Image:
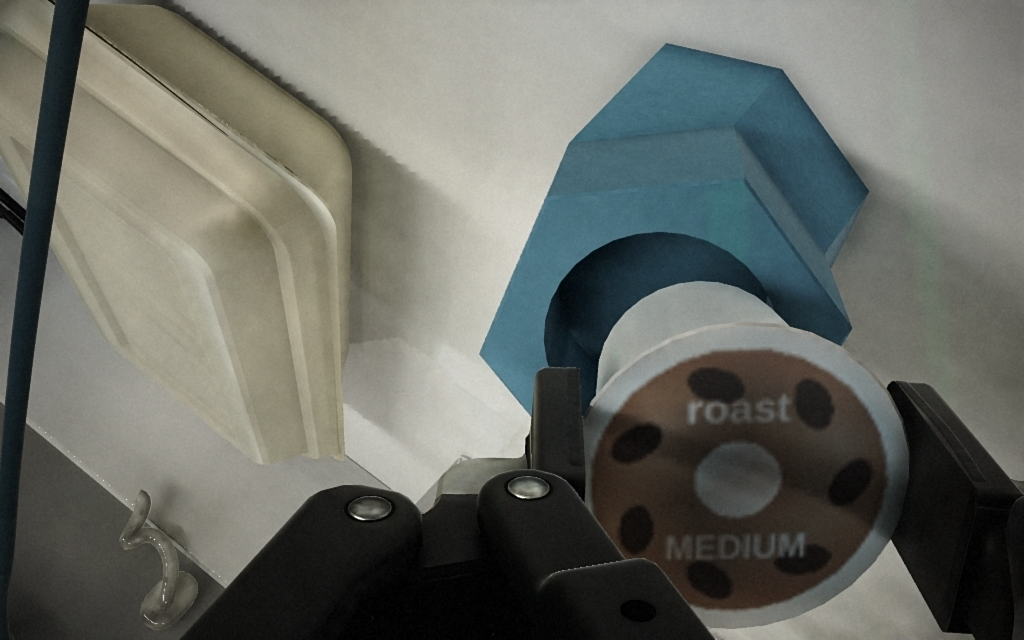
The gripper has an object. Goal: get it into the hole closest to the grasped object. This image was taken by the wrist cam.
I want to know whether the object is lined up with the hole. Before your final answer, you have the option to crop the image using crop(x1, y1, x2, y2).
crop(370, 20, 970, 620)
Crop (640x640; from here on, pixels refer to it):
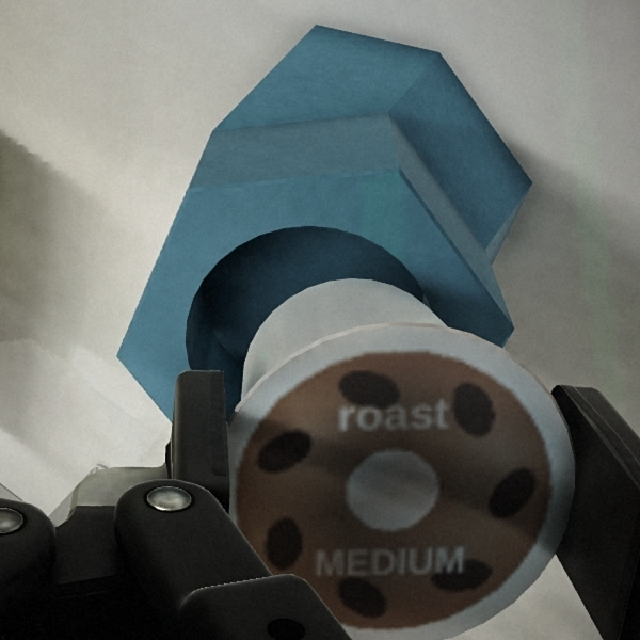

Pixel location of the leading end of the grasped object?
x=346, y=375

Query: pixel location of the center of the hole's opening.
x=308, y=344

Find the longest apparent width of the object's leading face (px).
209 px

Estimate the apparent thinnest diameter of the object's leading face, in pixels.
189 px

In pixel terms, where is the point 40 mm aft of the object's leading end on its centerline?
x=386, y=482

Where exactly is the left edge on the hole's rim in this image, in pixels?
x=184, y=342

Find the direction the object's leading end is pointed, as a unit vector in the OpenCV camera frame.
[0.02, -0.34, 0.94]

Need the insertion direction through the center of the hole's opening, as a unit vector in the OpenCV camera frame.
[0.15, -0.40, 0.91]

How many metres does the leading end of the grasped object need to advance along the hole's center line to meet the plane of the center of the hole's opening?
0.0038 m

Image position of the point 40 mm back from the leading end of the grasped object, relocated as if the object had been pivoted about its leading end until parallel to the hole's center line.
x=349, y=497

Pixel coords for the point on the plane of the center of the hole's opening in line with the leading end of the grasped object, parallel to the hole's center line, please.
x=346, y=366

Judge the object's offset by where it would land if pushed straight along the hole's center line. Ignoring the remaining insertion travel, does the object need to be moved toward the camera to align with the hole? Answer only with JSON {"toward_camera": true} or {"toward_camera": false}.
{"toward_camera": true}

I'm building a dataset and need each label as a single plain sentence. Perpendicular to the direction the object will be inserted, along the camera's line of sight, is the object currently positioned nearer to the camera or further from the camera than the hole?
It is positioned further from the camera.

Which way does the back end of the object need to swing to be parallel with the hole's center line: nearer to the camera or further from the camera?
Further

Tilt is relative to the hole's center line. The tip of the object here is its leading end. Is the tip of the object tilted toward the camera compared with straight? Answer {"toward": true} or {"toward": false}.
{"toward": false}

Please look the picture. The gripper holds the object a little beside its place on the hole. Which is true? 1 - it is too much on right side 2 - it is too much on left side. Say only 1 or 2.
1

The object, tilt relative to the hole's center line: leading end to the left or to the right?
Left

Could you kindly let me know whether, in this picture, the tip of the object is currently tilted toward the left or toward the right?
The tip is tilted toward the left.
